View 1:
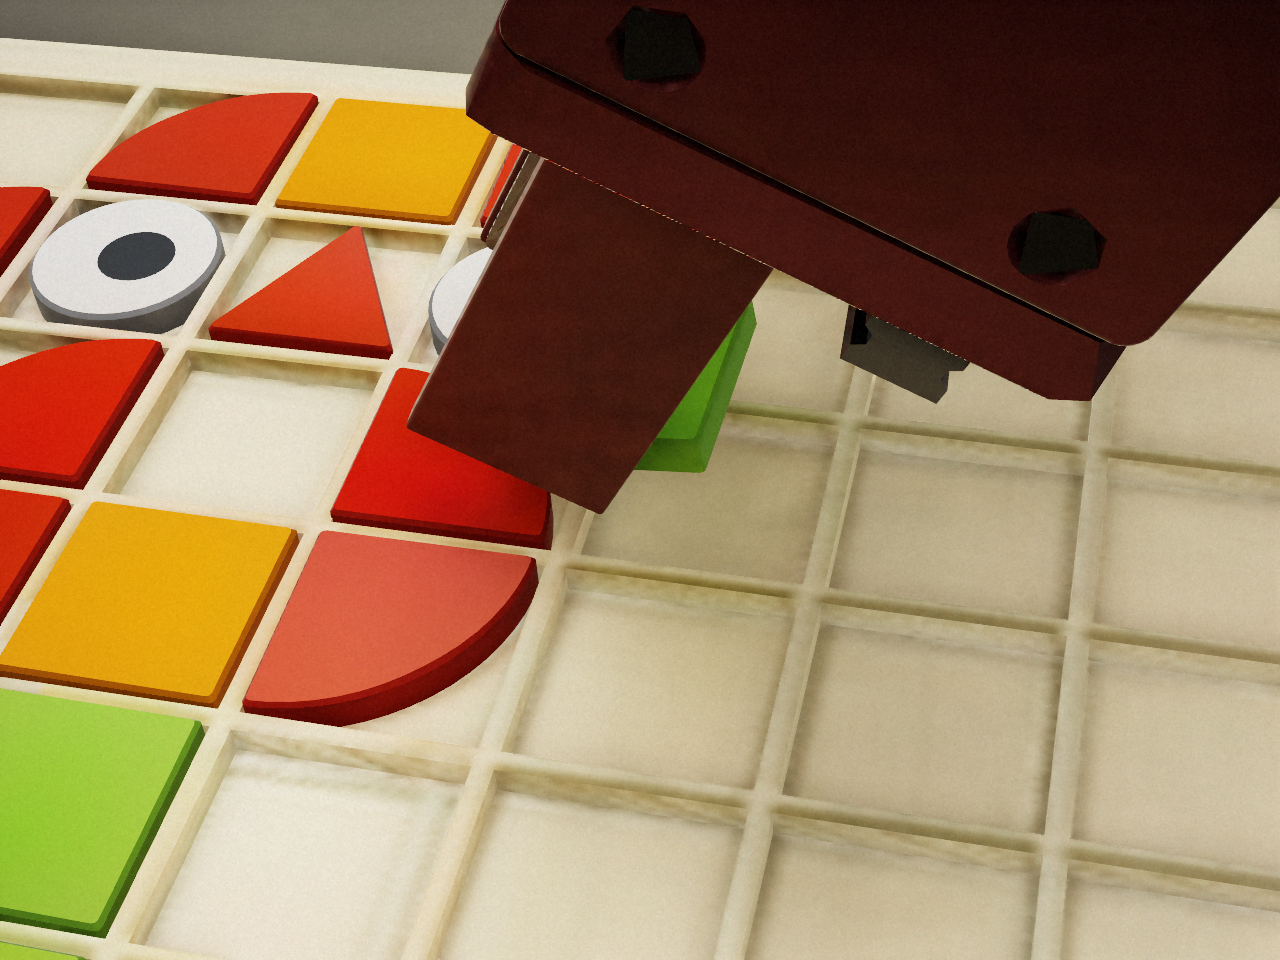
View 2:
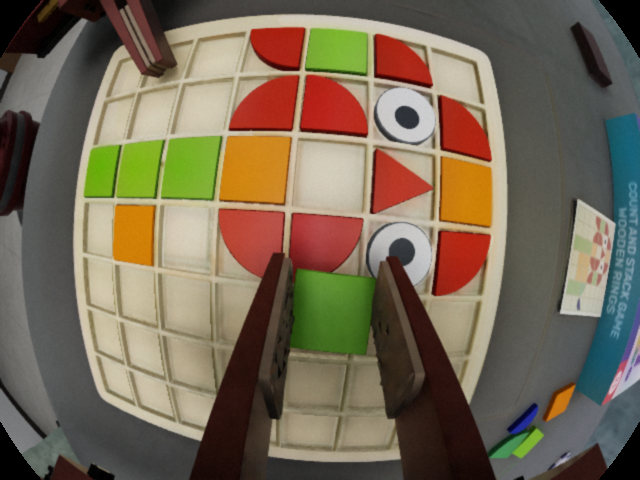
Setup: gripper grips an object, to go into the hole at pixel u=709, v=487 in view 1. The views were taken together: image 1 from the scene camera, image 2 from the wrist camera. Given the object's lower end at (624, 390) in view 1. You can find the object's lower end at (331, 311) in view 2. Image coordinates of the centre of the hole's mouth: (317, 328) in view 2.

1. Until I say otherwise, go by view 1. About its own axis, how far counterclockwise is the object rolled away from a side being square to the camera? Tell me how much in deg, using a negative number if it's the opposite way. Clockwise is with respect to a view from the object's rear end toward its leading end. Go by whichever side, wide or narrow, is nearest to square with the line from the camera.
-26
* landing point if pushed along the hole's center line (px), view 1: (629, 454)
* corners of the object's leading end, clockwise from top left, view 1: (552, 316), (758, 320), (704, 473), (485, 463)
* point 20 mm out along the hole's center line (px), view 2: (316, 351)
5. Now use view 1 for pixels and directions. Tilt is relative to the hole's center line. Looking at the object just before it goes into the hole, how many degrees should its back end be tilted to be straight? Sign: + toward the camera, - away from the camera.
+2°
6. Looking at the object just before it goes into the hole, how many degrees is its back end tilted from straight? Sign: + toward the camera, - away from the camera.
-2°
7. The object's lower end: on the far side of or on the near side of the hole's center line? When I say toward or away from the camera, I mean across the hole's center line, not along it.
far side
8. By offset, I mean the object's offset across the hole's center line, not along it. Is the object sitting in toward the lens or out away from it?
out
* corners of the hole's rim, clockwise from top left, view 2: (285, 291), (355, 297), (347, 360), (282, 355)
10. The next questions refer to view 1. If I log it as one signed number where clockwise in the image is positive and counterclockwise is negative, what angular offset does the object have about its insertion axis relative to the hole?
2°
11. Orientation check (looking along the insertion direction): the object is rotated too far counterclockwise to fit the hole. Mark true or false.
False
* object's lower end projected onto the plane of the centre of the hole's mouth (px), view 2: (330, 302)
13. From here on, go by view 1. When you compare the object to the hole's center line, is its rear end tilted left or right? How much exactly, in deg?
left, 8 degrees
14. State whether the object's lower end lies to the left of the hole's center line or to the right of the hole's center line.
left
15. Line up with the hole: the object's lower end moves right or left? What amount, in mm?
right, 9.3 mm
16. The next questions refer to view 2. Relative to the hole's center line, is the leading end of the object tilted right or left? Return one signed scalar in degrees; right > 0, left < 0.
-1
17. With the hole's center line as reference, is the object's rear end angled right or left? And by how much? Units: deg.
right, 1 degree
